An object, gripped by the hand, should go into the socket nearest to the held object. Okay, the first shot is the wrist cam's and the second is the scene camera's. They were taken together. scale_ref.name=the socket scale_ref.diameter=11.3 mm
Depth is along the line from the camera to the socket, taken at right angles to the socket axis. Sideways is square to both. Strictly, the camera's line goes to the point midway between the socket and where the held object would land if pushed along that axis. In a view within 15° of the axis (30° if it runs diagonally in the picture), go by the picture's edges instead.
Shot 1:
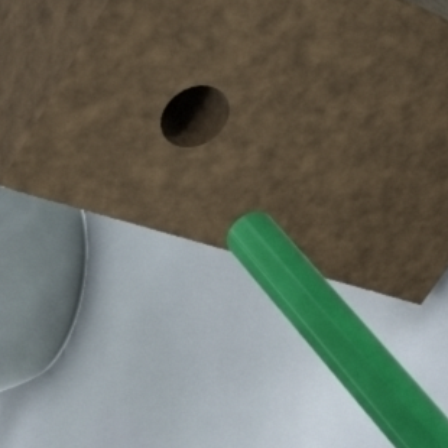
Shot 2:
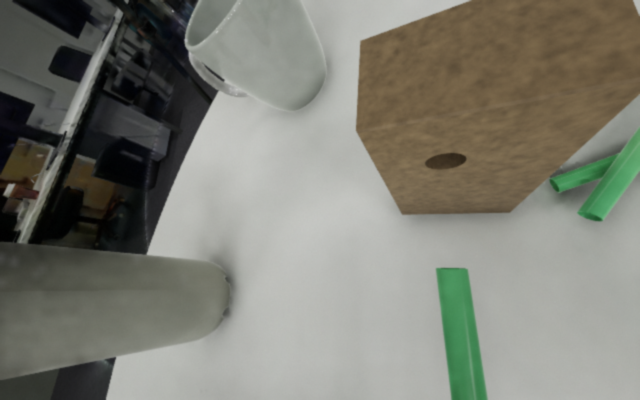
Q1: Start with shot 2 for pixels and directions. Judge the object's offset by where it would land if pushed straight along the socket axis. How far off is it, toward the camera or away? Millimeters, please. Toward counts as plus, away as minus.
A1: +5 mm

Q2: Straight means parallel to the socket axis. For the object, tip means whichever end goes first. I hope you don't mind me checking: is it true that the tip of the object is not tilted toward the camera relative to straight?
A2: No

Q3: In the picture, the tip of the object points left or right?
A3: left

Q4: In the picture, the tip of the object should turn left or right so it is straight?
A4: right

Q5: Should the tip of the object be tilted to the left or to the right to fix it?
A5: The tip should be tilted to the right.
